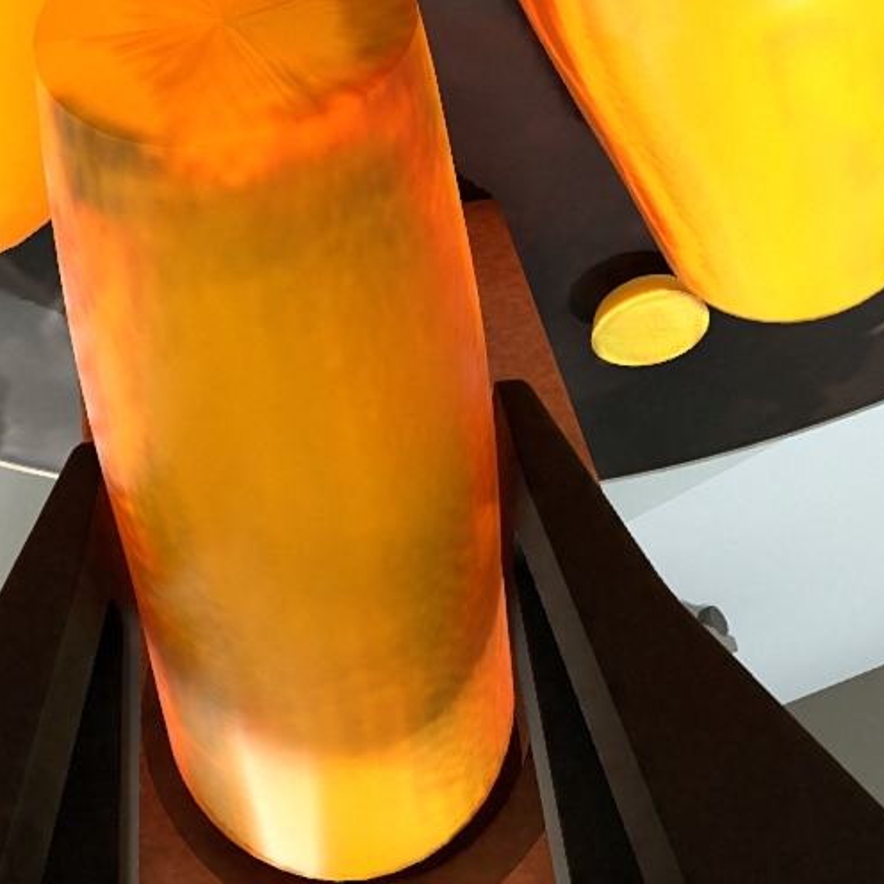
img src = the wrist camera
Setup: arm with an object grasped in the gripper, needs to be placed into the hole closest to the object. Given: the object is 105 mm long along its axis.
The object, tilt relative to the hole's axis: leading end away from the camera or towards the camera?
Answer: towards
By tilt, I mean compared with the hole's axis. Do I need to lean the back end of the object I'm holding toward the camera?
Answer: Yes.
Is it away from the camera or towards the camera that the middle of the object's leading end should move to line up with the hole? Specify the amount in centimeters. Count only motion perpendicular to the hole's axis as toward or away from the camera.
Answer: away, 0.02 cm
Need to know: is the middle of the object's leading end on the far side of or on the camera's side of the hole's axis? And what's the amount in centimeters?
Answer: camera's side, 0.02 cm
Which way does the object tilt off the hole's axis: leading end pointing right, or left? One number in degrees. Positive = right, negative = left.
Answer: 0
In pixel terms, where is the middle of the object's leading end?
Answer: (340, 700)
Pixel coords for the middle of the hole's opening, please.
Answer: (359, 702)
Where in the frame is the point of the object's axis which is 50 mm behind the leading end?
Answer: (307, 493)
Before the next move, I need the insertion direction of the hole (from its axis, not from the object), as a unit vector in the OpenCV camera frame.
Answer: [0.00, 0.60, 0.80]
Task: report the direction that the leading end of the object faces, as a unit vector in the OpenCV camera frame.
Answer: [0.01, 0.62, 0.78]
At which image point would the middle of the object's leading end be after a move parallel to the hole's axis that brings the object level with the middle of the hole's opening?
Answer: (341, 705)
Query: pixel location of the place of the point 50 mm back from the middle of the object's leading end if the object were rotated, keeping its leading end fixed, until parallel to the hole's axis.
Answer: (313, 507)
